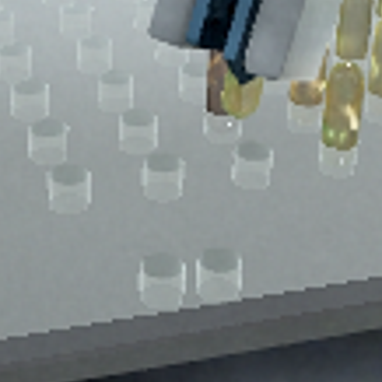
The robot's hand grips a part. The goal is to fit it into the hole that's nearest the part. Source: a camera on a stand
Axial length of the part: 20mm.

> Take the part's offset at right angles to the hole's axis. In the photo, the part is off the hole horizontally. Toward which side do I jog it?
The right side
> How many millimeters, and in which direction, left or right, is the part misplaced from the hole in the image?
3.0 mm, left
